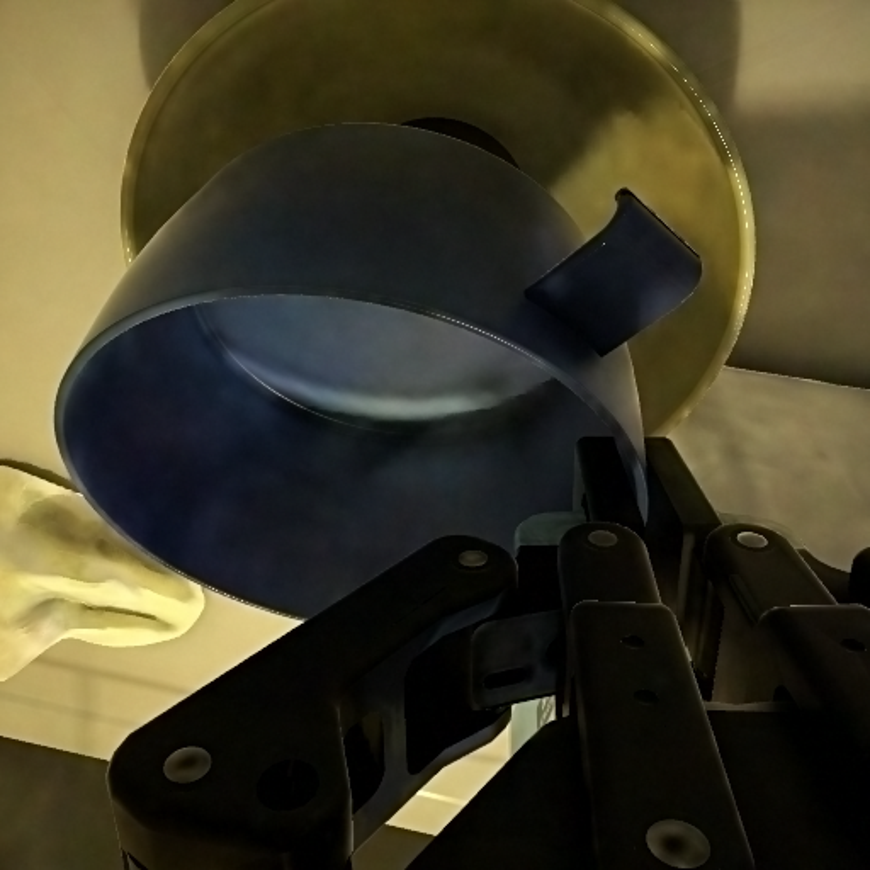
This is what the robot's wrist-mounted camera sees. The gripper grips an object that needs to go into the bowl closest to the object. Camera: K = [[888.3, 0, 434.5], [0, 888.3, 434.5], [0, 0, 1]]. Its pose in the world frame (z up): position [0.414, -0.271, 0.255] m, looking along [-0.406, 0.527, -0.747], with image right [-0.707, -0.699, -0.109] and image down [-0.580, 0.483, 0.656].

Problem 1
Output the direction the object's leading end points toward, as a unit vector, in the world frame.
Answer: [0.12, -0.13, -0.98]
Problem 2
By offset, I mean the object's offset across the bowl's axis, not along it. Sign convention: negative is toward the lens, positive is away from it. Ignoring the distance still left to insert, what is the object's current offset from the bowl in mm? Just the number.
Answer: -0.9
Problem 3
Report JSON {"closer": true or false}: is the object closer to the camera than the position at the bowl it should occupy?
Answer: {"closer": true}
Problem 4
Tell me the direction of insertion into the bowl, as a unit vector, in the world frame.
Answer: [0.00, 0.00, -1.00]
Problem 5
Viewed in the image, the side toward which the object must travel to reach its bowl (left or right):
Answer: Right
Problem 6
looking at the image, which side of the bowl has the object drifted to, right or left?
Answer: left
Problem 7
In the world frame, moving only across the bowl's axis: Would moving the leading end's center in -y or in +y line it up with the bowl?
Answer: -y
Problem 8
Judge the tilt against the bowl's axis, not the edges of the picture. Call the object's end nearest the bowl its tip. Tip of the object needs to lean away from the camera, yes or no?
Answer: Yes
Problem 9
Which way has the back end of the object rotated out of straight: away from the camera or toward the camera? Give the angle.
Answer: Away from the camera, 10°
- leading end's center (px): [391, 304]
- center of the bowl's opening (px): [428, 292]
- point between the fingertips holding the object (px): [617, 483]
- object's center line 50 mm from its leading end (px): [351, 491]
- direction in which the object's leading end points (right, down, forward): [0.12, -0.78, 0.62]
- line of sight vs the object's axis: 44°
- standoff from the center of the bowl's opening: 9.4 mm
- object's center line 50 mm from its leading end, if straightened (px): [350, 459]
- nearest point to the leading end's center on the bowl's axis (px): [423, 315]
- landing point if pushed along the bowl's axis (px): [397, 281]
